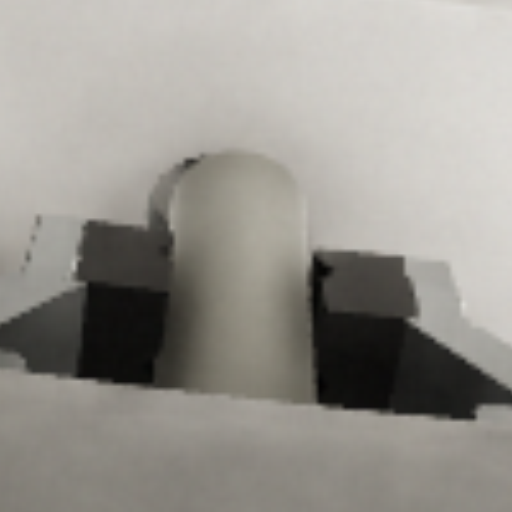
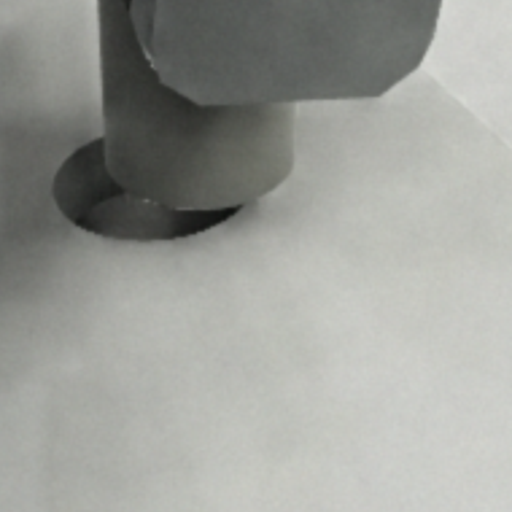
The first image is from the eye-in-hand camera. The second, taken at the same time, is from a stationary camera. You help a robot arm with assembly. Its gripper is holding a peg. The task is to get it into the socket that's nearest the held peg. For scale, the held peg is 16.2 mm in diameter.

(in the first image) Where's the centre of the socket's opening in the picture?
(216, 216)
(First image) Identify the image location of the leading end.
(238, 206)
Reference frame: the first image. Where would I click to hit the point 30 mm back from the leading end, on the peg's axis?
(234, 358)
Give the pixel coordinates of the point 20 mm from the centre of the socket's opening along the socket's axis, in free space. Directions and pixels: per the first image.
(209, 313)
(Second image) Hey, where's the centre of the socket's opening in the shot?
(154, 176)
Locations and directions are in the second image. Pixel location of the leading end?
(200, 156)
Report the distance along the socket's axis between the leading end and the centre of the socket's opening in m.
0.0027 m
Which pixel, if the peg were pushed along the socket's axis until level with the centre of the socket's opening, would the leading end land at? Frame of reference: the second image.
(201, 183)
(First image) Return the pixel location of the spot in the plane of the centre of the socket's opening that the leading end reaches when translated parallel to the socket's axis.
(238, 194)
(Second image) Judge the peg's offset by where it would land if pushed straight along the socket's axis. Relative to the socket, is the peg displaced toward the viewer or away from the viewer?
Toward the viewer
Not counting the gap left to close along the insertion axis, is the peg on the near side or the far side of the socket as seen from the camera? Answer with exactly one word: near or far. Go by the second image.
near
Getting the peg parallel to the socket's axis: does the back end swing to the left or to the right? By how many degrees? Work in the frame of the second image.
Left, 1 degree
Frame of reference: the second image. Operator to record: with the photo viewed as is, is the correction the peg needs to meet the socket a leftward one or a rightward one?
Leftward
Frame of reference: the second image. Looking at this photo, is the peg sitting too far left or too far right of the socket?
It's sitting too far right.
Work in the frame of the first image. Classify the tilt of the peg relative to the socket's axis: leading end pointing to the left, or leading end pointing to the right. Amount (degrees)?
Left, 1 degree
